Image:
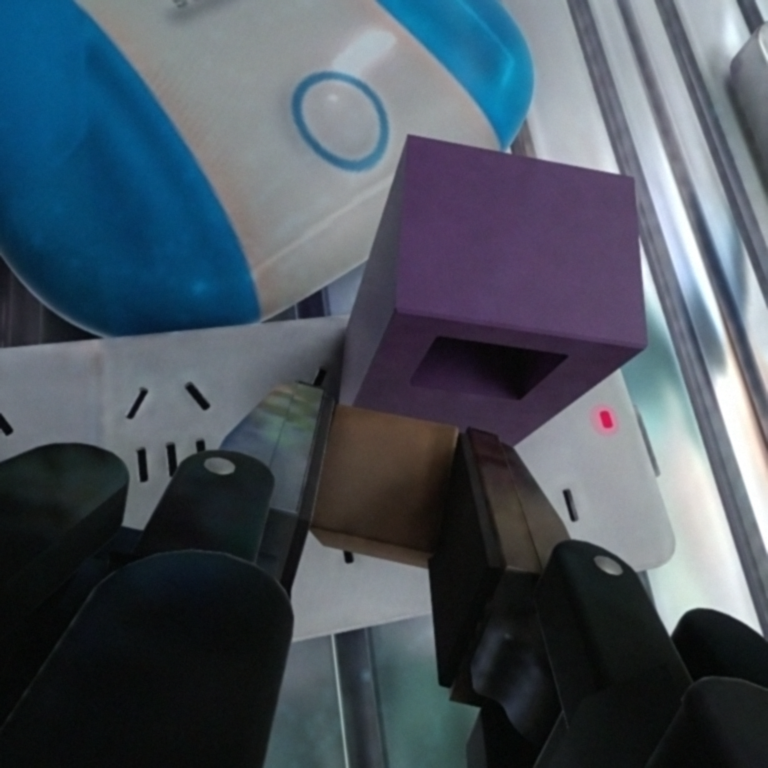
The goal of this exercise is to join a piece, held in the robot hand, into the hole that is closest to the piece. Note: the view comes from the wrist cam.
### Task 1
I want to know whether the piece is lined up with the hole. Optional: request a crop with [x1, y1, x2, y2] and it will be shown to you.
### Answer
[170, 140, 640, 610]
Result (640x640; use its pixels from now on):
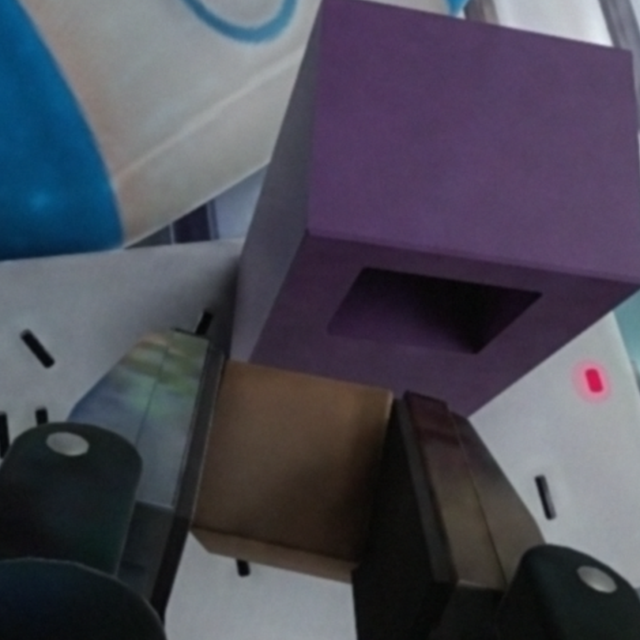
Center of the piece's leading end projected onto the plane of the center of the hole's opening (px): (315, 326)
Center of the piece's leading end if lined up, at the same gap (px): (424, 392)
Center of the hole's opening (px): (425, 314)

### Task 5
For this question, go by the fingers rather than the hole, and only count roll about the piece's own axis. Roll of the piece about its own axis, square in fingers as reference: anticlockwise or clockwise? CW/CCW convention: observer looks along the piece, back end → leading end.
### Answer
Anticlockwise

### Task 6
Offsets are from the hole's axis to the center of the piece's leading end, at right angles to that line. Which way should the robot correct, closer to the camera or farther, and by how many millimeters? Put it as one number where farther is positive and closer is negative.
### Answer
-4.9 mm

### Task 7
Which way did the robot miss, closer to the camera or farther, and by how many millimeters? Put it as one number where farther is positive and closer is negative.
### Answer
+4.9 mm

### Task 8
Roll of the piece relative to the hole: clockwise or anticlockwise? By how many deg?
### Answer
Anticlockwise, 14°

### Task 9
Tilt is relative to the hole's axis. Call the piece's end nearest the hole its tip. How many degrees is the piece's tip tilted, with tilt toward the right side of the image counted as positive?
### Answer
9°

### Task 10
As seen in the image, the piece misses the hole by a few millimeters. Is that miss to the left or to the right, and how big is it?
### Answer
To the left, 13.4 mm

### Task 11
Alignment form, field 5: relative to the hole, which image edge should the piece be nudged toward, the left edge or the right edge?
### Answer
Right edge
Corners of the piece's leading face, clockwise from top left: (224, 356), (393, 389), (387, 436), (242, 408)
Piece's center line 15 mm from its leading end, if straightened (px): (303, 522)
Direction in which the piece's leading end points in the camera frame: [0.22, -0.91, 0.36]
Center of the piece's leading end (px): (311, 399)
